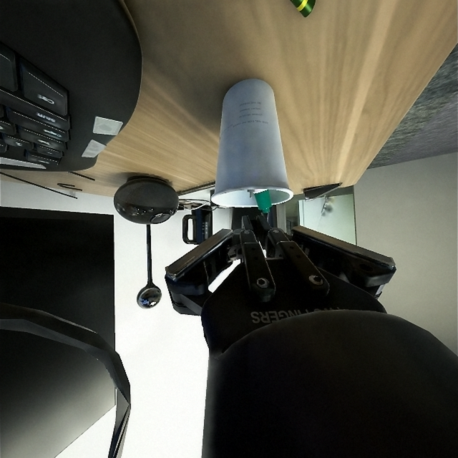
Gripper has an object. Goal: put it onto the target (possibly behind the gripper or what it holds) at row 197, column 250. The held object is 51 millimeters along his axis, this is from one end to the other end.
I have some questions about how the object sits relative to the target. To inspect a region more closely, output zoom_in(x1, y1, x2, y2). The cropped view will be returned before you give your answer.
zoom_in(190, 180, 290, 280)
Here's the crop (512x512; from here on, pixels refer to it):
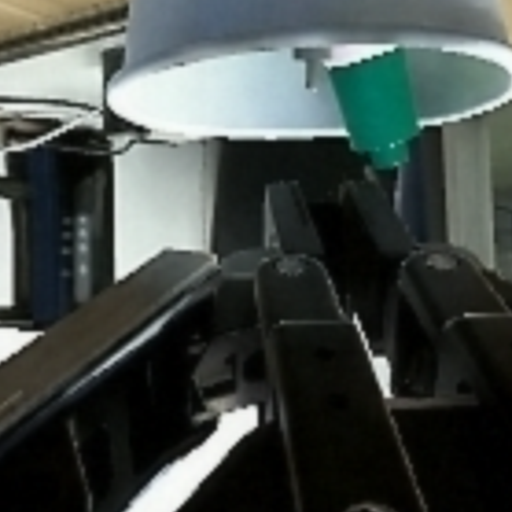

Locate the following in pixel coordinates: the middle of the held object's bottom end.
(316, 207)

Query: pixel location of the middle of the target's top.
(312, 90)

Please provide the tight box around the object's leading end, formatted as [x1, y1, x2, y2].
[288, 203, 344, 211]

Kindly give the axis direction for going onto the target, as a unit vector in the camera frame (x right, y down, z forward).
[-0.04, -1.00, 0.02]

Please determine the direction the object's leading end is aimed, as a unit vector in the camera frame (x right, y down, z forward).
[-0.03, -1.00, 0.07]

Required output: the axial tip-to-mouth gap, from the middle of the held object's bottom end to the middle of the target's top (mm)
26.4

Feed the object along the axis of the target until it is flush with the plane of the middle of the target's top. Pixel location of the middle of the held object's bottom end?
(311, 87)

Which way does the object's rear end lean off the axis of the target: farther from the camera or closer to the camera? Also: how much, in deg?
2.9° closer

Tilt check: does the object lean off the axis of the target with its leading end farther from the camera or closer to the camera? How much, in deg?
2.9° farther

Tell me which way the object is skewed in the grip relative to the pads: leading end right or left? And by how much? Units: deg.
Can't tell exactly from this view: probably between 30.0° left and 15.0° right. I'd look again from closer, or from another side.

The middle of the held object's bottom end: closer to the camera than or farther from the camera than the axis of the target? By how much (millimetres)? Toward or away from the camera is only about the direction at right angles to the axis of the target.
Hard to tell from this view: somewhere between 16.0 mm closer and 1.0 mm closer. A closer look or another angle would help.
